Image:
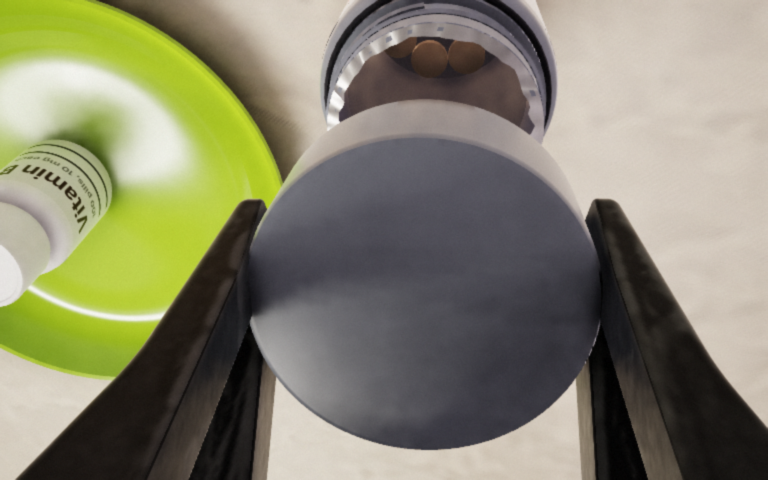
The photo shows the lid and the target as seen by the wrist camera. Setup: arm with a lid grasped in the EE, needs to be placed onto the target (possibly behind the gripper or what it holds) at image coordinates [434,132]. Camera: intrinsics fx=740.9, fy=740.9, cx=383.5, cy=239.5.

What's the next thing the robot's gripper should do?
Swing the lid's rear end 6.7 degrees away from the viewer, pivoting on its leading end. Move the lid 7.8 mm toward the viewer. Then push it straight on.
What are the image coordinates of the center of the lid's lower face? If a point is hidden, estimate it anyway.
[425, 253]
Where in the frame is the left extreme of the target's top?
[325, 125]
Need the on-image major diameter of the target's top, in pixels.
219
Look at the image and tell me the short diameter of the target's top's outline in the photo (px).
203
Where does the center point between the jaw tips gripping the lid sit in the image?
[424, 225]
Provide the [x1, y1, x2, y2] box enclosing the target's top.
[326, 23, 545, 227]
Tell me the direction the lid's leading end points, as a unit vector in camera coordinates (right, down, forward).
[0.09, -0.41, 0.91]
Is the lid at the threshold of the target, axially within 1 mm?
no
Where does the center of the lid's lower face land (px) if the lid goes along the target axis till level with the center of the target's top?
[431, 170]
